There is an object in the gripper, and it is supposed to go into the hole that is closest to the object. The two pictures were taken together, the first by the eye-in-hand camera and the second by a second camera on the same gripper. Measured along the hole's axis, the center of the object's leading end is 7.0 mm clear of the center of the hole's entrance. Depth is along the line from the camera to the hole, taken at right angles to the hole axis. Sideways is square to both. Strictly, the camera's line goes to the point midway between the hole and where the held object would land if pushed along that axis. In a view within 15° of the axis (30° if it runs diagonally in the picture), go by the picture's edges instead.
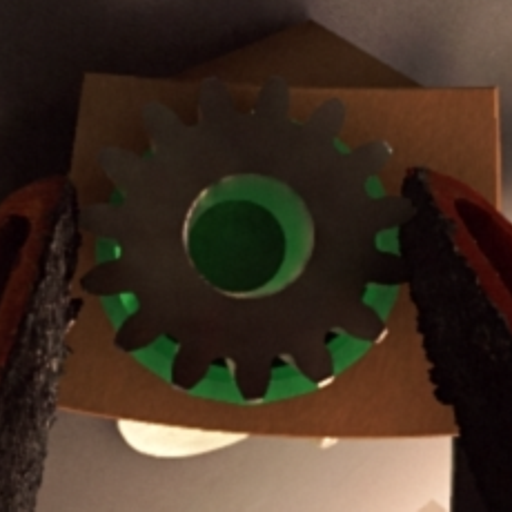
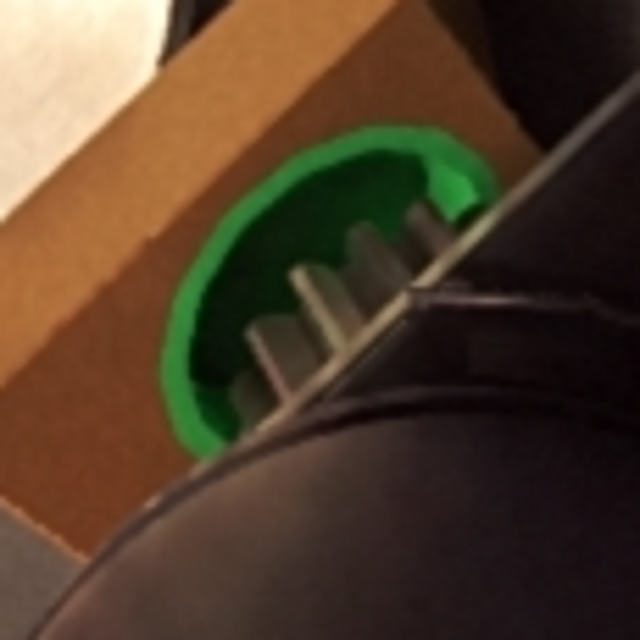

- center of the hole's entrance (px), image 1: (246, 258)
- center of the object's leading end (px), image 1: (236, 246)
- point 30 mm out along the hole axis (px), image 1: (231, 258)
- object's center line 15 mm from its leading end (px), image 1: (243, 240)
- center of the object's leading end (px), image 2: (391, 339)
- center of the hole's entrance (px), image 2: (348, 307)
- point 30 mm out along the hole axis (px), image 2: (484, 459)
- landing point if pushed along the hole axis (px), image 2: (362, 308)
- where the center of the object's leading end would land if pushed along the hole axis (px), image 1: (240, 247)
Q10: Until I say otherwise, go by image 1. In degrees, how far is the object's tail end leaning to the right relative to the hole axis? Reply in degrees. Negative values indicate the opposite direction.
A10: 8
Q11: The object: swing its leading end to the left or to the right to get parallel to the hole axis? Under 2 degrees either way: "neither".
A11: right
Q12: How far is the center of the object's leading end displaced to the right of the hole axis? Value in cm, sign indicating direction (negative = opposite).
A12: -0.1
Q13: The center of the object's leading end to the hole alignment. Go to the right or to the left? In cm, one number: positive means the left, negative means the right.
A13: -0.1
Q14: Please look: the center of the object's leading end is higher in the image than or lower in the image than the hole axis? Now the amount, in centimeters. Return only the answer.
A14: higher, 0.2 cm
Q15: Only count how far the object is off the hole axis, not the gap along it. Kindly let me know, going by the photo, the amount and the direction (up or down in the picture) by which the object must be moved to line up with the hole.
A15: Down, 2 mm
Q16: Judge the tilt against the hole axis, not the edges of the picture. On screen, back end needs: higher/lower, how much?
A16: Lower, 2°
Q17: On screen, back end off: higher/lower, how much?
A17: Higher, 2°
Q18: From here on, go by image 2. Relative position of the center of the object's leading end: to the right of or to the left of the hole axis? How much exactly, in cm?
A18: right, 0.1 cm
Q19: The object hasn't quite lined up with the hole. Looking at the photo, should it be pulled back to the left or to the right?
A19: It should be pulled back to the left.
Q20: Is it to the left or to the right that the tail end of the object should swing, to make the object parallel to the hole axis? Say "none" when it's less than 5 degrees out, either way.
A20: right
